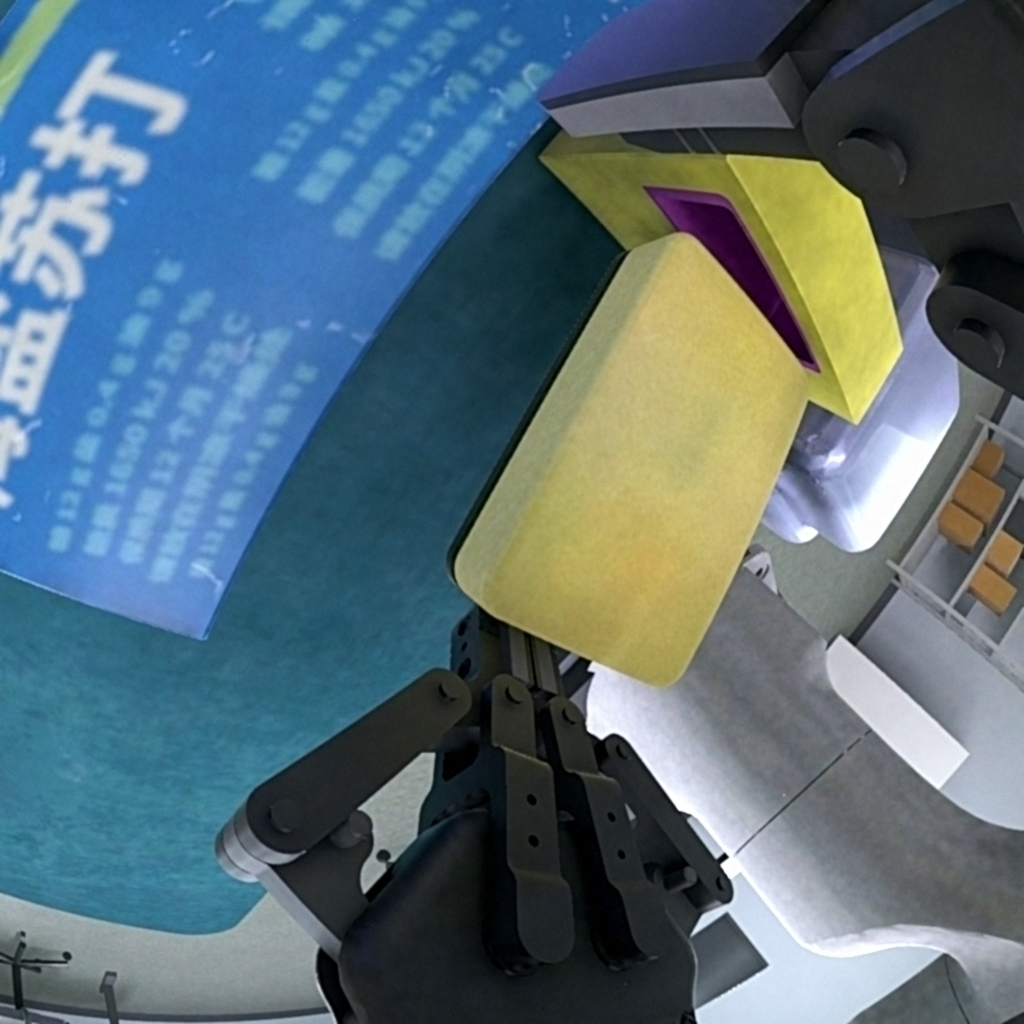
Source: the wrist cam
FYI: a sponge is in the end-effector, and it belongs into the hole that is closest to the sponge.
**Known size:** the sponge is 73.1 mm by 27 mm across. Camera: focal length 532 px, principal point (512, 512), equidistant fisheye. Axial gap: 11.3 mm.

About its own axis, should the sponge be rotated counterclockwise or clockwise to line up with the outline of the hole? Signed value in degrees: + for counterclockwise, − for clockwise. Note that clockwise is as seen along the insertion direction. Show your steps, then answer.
Across its leading end, its midline runs from (658, 239) to (781, 376)
Matched to the hole, that would run from (680, 234) to (761, 374)
So it's rolled about 15° counterclockwise
Answer: -15
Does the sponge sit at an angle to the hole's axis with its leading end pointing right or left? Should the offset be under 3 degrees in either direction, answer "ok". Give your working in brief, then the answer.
Leading end at (727, 312)
50 mm back along its center line: (664, 447)
If it were straight, that would be at (636, 438)
The difference has a component of 26.8 px right
At about 3.42 px/mm, that's 26.8 / 3.42 = 7.8 mm
Its back end leans asin(7.8 / 50) = 9° that way, so its leading end points left
Answer: left
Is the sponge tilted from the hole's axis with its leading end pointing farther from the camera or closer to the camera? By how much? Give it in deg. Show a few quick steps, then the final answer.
If it were straight, the sponge would be seen about 70° from end-on
It's seen about 56° from end-on
Its back end leans 70 - 56 = 14° closer to the camera, so its leading end points farther from the camera
Answer: farther, 14 degrees
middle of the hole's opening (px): (745, 286)
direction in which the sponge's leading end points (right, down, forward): [0.48, -0.87, 0.07]
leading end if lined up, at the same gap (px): (727, 312)
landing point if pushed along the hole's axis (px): (746, 286)
